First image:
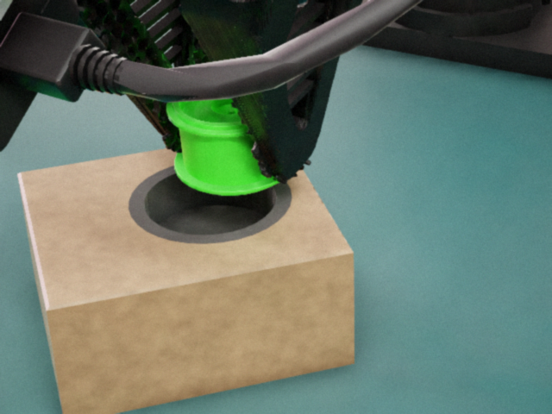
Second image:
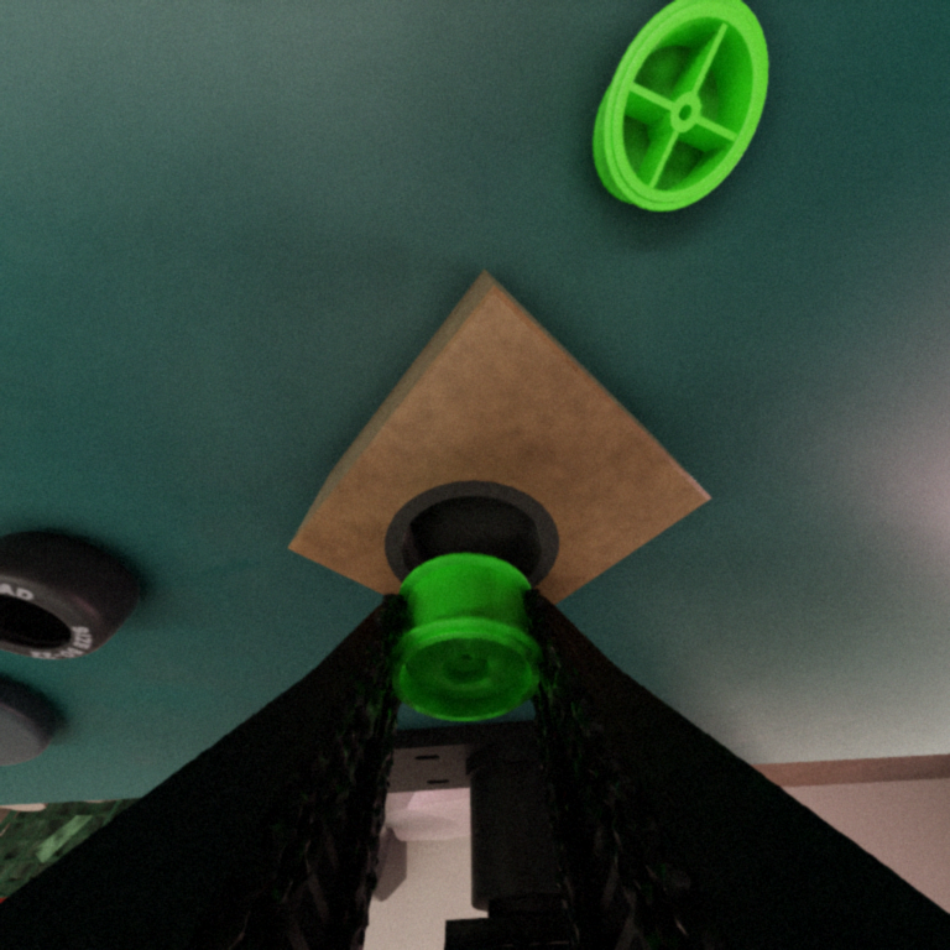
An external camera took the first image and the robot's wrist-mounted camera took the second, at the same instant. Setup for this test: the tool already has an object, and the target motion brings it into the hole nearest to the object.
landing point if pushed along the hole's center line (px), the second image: (465, 580)
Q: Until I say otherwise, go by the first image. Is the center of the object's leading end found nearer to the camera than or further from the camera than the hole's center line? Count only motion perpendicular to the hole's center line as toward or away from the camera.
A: further
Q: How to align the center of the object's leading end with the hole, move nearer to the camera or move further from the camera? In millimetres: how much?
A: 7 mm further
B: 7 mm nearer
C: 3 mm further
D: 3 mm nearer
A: B
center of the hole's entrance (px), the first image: (210, 199)
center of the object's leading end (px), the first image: (237, 164)
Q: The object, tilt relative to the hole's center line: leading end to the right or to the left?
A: right
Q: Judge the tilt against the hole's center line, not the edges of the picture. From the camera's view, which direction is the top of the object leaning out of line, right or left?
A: Left
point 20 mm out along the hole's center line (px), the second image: (474, 620)
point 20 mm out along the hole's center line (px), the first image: (205, 134)
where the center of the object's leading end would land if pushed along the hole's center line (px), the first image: (238, 183)
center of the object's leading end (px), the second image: (465, 599)
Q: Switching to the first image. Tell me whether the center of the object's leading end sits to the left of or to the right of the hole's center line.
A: right
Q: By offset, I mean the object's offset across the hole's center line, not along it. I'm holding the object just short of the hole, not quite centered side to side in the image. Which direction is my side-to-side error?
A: Rightward.
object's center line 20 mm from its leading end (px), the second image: (466, 673)
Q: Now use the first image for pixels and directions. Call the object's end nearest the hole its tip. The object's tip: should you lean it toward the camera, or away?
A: toward
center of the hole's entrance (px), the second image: (472, 552)
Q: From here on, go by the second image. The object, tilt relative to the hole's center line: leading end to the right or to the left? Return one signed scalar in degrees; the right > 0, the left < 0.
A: 0
